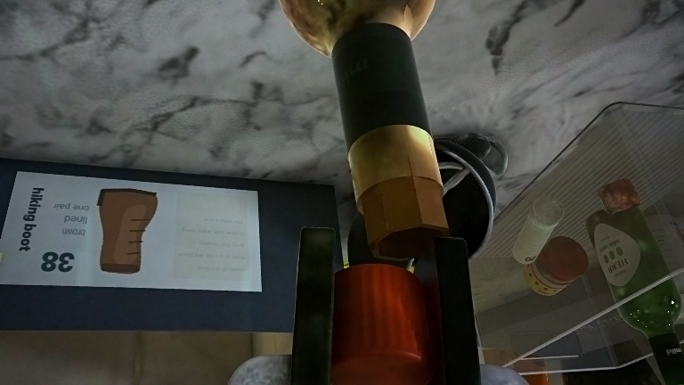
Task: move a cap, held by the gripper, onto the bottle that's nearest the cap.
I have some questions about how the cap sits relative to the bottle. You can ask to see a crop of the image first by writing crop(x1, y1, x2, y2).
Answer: crop(270, 125, 530, 385)
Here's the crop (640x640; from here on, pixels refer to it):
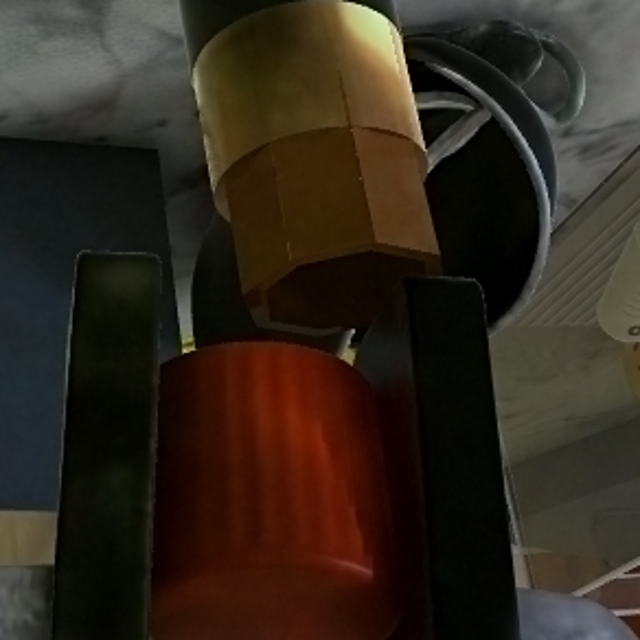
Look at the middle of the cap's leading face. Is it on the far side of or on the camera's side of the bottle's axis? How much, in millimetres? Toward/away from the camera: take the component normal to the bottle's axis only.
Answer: 8 mm to the far side
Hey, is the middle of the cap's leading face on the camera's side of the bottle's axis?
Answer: No
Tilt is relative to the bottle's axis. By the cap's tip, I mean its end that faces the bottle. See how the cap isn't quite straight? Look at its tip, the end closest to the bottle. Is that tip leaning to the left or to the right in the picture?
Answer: Right
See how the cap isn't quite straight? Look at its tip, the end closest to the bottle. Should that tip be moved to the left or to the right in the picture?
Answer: Left
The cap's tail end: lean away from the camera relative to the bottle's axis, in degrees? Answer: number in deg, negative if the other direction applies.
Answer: -11
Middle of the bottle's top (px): [344, 291]
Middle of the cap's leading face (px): [251, 407]
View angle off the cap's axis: 59 deg
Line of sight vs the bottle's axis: 66 deg
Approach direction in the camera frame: [-0.12, -0.86, 0.50]
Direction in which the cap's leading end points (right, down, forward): [-0.03, -0.76, 0.65]
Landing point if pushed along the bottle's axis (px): [242, 343]
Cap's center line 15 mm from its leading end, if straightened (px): [276, 569]
